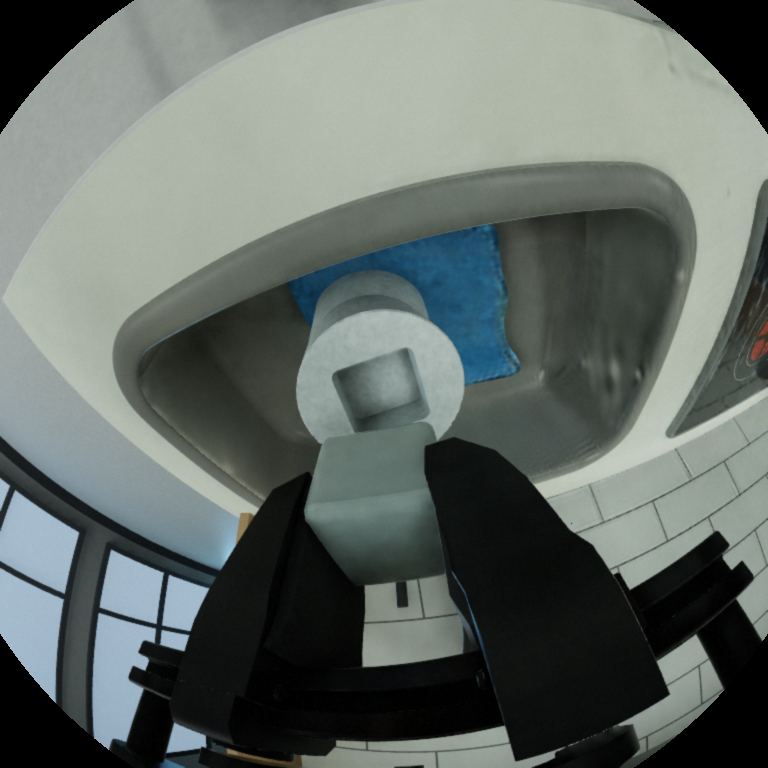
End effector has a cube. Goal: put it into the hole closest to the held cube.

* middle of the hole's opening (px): [383, 396]
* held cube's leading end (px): [385, 469]
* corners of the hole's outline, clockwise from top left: [329, 373], [411, 344], [431, 415], [358, 441]
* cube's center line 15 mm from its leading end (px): [386, 515]
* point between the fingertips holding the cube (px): [387, 497]
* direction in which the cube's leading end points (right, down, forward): [-0.01, -0.39, 0.92]
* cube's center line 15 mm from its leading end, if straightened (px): [395, 515]
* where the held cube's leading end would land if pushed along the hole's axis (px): [371, 402]

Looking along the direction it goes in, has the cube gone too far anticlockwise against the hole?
No

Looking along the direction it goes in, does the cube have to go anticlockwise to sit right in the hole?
Yes

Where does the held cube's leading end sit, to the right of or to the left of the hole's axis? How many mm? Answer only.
4.2 mm left

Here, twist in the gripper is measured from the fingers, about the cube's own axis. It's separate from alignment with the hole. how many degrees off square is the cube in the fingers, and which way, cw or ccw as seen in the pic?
8° cw

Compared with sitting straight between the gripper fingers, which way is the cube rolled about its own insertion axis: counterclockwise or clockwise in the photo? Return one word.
clockwise

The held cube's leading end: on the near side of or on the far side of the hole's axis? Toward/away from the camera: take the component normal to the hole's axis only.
far side

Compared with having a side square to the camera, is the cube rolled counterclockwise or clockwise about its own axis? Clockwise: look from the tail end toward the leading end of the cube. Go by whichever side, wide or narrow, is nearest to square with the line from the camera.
counterclockwise

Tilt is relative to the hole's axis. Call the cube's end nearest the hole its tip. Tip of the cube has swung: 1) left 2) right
2

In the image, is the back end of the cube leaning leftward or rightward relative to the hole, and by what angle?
Leftward, 6°
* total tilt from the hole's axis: 7°
